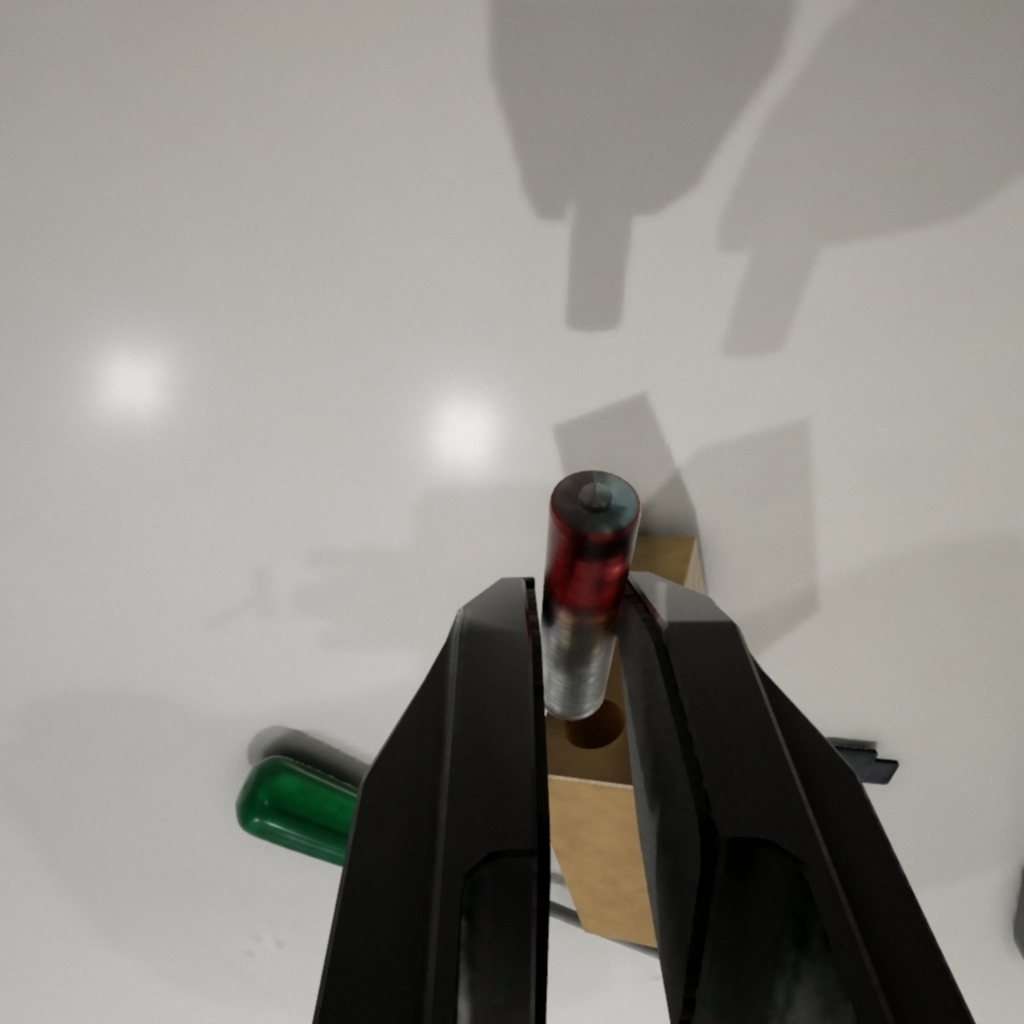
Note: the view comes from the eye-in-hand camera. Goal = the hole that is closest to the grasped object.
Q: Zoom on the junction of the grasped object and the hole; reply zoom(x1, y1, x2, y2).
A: zoom(320, 430, 890, 1000)
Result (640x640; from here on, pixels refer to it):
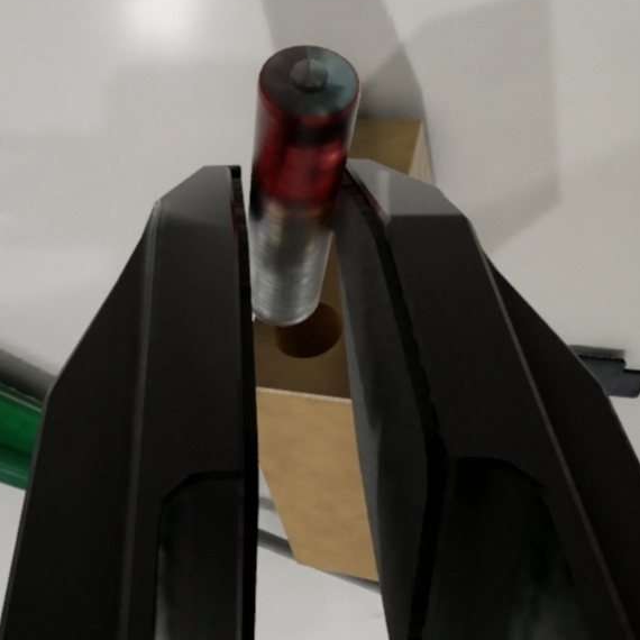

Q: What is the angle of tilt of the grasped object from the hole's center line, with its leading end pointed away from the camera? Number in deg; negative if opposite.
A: 17

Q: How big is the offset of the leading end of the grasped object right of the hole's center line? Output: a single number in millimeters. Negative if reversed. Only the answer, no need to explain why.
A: -2.2

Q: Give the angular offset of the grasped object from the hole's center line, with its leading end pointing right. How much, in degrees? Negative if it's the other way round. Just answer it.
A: -12

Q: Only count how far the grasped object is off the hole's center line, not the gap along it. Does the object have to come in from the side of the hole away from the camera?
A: No

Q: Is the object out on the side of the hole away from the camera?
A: No

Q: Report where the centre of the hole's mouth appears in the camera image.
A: (307, 329)

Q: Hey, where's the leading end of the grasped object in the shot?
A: (280, 293)

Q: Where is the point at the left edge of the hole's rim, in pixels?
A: (273, 339)

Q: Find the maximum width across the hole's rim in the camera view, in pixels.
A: 71 px

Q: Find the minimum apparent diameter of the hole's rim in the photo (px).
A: 55 px

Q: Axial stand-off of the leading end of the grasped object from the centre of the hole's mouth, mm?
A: 17.7 mm

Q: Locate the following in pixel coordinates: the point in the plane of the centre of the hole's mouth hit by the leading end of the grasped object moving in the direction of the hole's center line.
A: (306, 376)

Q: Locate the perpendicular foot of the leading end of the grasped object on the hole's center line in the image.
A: (283, 247)

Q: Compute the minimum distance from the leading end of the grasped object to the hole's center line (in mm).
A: 8.7 mm
